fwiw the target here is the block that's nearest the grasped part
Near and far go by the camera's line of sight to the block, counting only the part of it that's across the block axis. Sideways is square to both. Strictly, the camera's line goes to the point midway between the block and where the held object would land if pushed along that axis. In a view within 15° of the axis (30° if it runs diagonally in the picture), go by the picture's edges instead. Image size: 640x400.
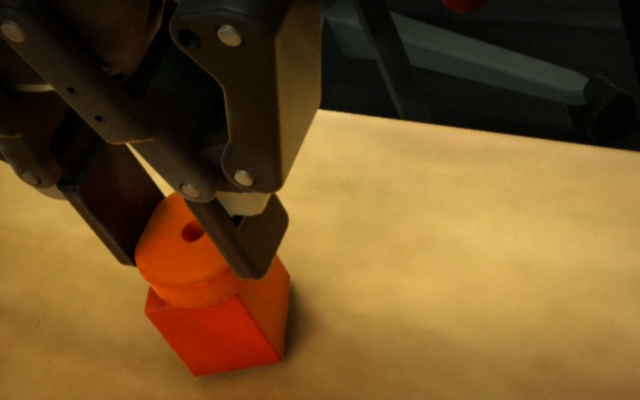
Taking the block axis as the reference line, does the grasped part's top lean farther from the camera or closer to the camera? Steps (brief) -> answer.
Bottom at x=210, y=252
10 mm back along its center line: x=195, y=231
If it were straight, that would be at x=195, y=228
The difference has a component of 1.6 px closer to the camera
At about 2.38 px/mm, that's 1.6 / 2.38 = 0.7 mm
Its top leans asin(0.7 / 10) = 4° that way, so its bottom points farther from the camera
Answer: Closer
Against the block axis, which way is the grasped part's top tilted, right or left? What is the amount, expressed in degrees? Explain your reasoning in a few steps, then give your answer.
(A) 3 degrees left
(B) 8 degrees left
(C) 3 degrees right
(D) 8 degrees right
Bottom at x=210, y=252
10 mm back along its center line: x=195, y=231
If it were straight, that would be at x=195, y=228
The difference has a component of 1.7 px left
At about 3.73 px/mm, that's 1.7 / 3.73 = 0.5 mm
Its top leans asin(0.5 / 10) = 3° that way, so its bottom points right
Answer: A
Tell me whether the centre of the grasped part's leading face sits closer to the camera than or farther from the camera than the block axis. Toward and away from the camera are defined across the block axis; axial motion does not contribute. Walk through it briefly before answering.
Bottom at x=210, y=252, block at x=196, y=257
Gap along the axis ≈ 1.8 mm
Pushed straight on, it lands at x=213, y=256
Its miss has a component of 8.4 px closer to the camera
Scale that way ≈ 2.38 px/mm
Offset = 8.4 / 2.38 = 3.5 mm
Answer: Closer
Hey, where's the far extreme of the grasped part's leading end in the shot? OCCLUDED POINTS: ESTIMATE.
x=185, y=214
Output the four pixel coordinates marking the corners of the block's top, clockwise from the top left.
x=159, y=223, x=248, y=204, x=236, y=294, x=141, y=313
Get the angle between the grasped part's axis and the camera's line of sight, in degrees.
45 degrees
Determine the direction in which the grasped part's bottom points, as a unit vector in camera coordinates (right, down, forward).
[0.36, 0.60, 0.72]
